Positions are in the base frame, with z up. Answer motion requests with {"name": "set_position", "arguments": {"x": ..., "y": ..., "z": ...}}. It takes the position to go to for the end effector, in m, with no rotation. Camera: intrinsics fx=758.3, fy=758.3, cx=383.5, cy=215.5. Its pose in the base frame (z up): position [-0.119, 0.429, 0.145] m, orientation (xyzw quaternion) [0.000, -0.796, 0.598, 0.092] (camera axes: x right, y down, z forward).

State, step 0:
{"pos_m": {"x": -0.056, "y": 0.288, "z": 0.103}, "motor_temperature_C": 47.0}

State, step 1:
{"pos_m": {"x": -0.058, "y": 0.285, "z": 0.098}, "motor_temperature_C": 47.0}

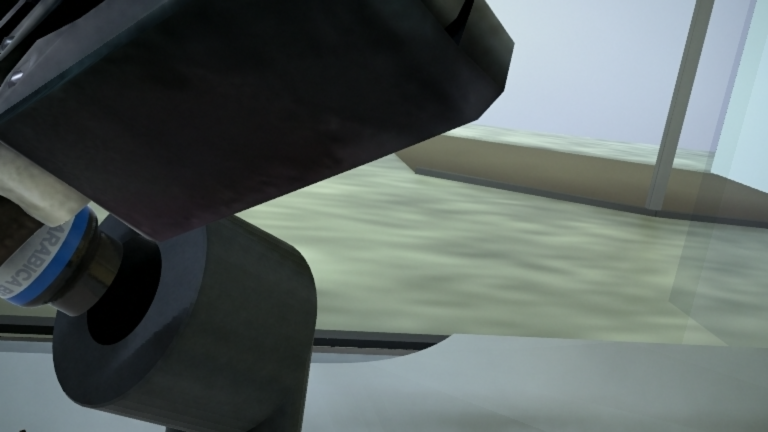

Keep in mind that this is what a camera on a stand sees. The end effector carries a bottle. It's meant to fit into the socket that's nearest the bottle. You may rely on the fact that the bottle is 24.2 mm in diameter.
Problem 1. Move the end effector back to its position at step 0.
{"name": "set_position", "arguments": {"x": -0.056, "y": 0.288, "z": 0.103}}
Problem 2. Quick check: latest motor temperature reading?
47.0 C
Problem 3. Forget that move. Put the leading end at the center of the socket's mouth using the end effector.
{"name": "set_position", "arguments": {"x": -0.063, "y": 0.279, "z": 0.094}}
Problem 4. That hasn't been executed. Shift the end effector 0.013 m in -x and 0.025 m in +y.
{"name": "set_position", "arguments": {"x": -0.071, "y": 0.310, "z": 0.098}}
